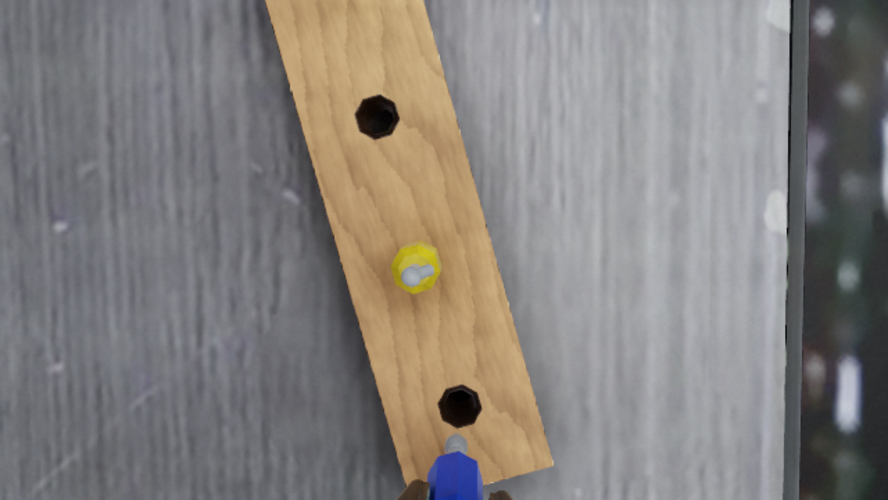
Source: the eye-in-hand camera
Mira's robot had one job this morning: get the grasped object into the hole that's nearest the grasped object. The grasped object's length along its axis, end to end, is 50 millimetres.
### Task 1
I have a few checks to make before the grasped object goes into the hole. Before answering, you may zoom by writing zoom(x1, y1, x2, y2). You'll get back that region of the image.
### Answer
zoom(380, 310, 570, 500)
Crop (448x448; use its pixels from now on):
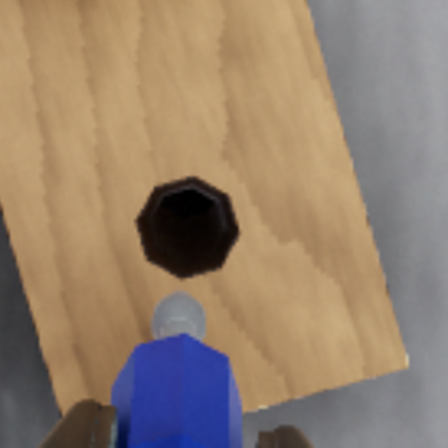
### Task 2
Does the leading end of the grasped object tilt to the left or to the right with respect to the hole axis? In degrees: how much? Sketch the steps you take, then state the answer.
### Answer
Leading end at [179, 298]
20 mm back along its center line: [176, 410]
If it were straight, that would be at [180, 373]
The difference has a component of 3.9 px to the left
At about 13.62 px/mm, that's 3.9 / 13.62 = 0.3 mm
Its back end leans asin(0.3 / 20) = 1° that way, so its leading end points to the right
=> 1 degree right
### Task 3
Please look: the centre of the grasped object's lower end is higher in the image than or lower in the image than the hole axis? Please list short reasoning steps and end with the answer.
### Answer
Leading end at [179, 298], hole at [187, 228]
Gap along the axis ≈ 16.2 mm
Pushed straight in, it lands at [179, 249]
Its miss has a component of 21.8 px toward the bottom of the picture
Scale that way ≈ 10.85 px/mm
Offset = 21.8 / 10.85 = 2.0 mm
=> lower
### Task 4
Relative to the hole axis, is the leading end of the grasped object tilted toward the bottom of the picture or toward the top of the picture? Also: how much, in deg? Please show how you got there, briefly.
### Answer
Leading end at [179, 298]
20 mm back along its center line: [176, 410]
If it were straight, that would be at [180, 373]
The difference has a component of 37.9 px toward the bottom of the picture
At about 13.39 px/mm, that's 37.9 / 13.39 = 2.8 mm
Its back end leans asin(2.8 / 20) = 8° that way, so its leading end points toward the top of the picture
=> 8 degrees up
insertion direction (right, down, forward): [0.01, -0.06, 1.00]
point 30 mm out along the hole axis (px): [189, 321]
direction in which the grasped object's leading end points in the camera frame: [0.03, -0.20, 0.98]
